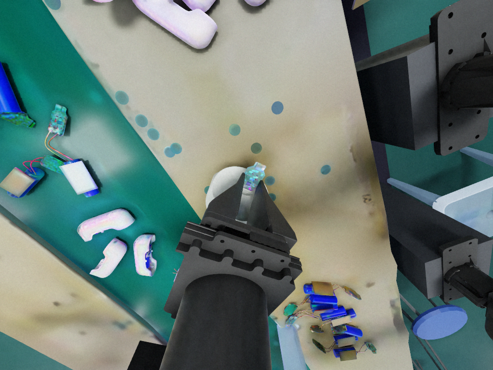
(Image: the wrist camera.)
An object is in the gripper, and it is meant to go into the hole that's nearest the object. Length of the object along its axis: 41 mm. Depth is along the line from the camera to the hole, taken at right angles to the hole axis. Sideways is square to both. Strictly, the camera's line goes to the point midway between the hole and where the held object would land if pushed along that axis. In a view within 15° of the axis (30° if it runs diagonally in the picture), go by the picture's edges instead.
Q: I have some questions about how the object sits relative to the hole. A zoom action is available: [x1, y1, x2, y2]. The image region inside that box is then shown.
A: [190, 140, 290, 240]
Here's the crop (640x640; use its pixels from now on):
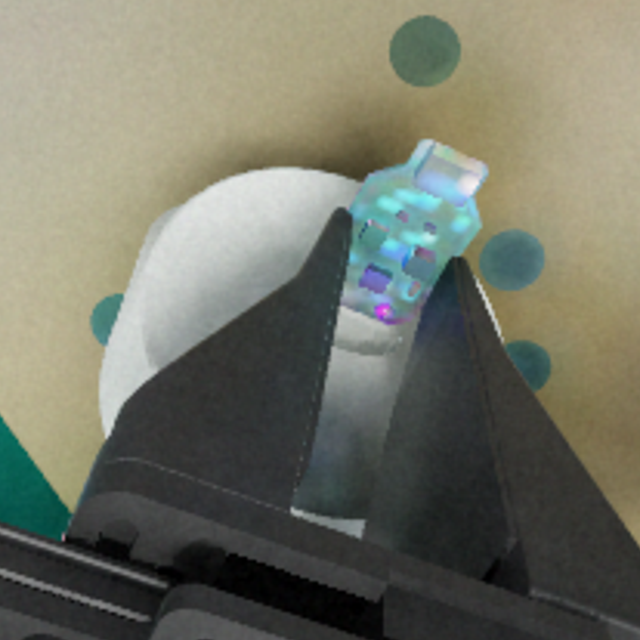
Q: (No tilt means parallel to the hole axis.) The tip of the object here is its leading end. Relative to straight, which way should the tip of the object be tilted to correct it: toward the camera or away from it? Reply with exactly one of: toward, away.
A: away
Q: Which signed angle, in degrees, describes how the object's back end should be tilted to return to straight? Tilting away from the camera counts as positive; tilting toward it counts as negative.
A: -9°
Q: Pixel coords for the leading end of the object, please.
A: [352, 310]
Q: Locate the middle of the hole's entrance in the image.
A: [335, 328]
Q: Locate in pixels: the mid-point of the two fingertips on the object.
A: [391, 262]
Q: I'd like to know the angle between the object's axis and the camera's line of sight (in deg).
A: 47
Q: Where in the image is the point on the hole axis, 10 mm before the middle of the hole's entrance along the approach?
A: [356, 302]
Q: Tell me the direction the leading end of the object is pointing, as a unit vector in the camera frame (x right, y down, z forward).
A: [-0.41, 0.62, 0.67]
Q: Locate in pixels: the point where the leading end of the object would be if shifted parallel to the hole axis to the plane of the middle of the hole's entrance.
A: [337, 328]
